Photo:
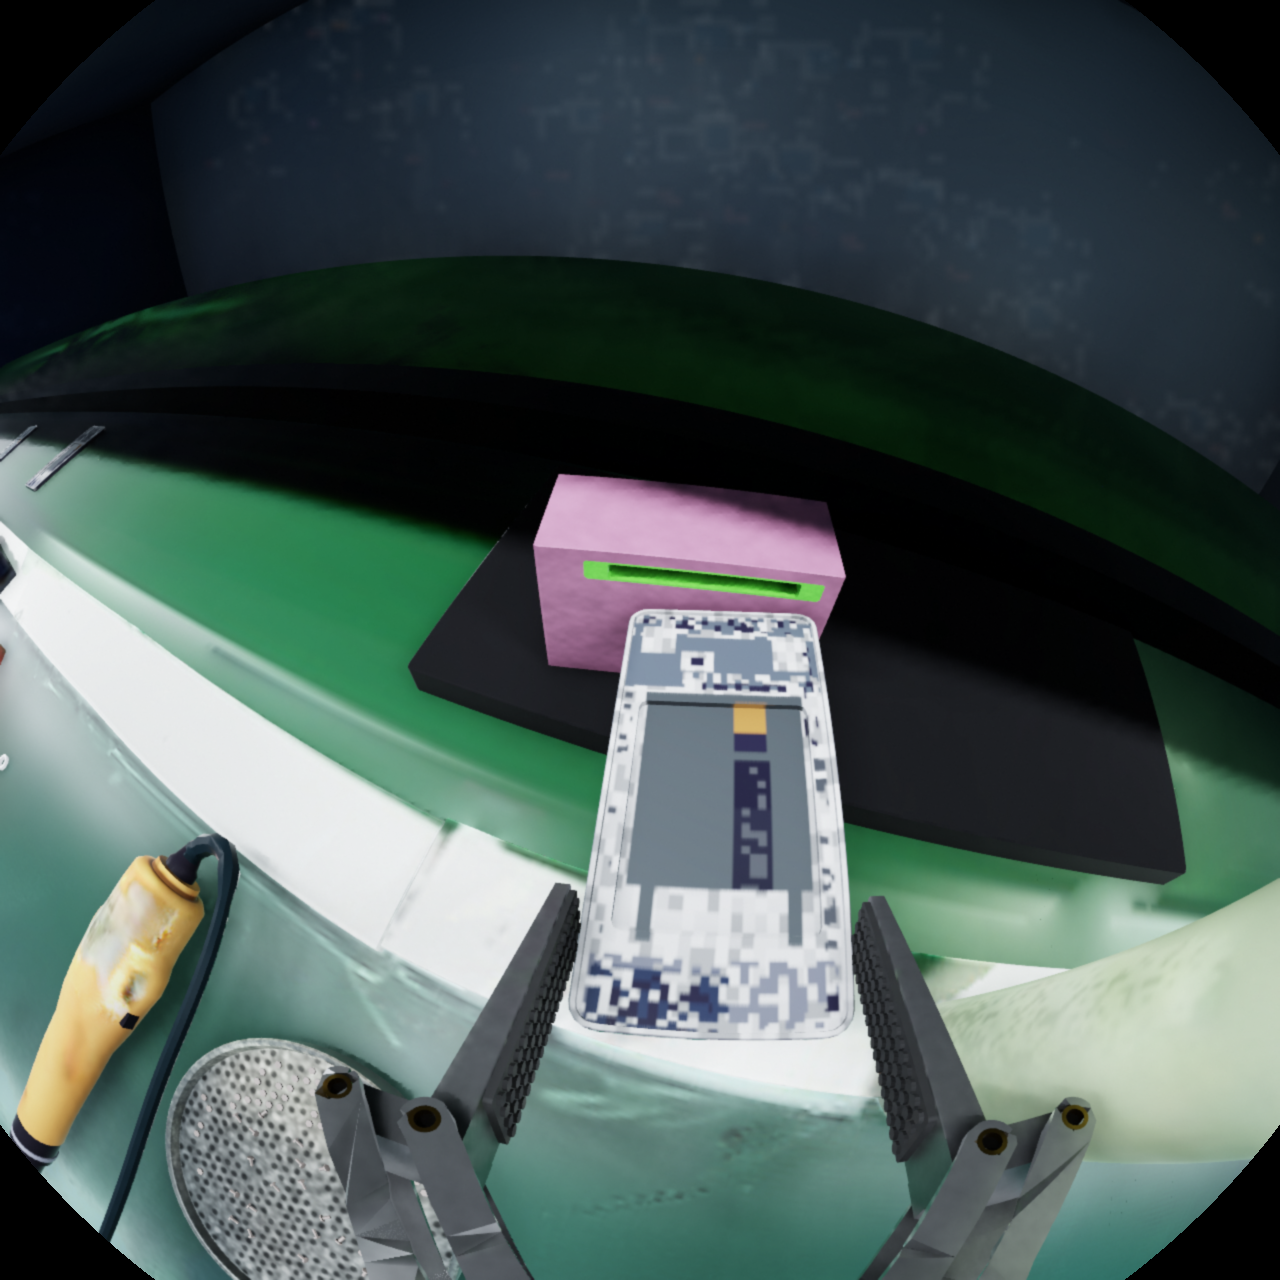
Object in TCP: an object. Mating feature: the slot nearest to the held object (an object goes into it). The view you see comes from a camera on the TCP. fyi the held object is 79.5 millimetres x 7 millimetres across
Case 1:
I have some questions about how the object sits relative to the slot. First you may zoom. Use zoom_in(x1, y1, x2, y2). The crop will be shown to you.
zoom_in(460, 360, 1160, 1060)
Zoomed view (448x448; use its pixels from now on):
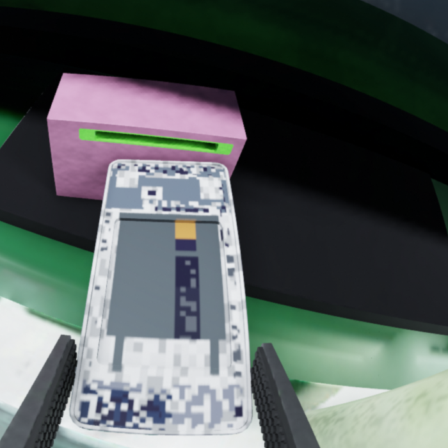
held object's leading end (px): x=168, y=164
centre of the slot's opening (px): x=156, y=141
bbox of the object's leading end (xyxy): [114, 158, 221, 169]
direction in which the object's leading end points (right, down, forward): [0.10, -0.71, 0.69]
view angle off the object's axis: 43 degrees
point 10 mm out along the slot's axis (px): x=156, y=152
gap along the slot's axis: 2 mm
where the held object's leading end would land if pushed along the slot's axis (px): x=168, y=161

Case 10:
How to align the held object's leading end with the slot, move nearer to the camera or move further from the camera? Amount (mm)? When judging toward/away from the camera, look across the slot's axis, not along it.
19 mm nearer

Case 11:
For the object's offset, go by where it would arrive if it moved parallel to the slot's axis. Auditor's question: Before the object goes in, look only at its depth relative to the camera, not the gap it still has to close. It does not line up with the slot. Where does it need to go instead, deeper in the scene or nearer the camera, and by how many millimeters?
Nearer the camera, 19 mm

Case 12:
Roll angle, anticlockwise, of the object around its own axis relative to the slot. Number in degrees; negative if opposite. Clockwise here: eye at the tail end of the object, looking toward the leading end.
6

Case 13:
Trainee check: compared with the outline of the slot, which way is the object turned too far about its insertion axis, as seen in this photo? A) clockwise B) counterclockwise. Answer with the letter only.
B

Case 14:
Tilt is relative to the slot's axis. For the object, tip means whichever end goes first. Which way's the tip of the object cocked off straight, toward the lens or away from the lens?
Away

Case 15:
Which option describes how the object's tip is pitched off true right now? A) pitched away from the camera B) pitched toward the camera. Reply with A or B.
A
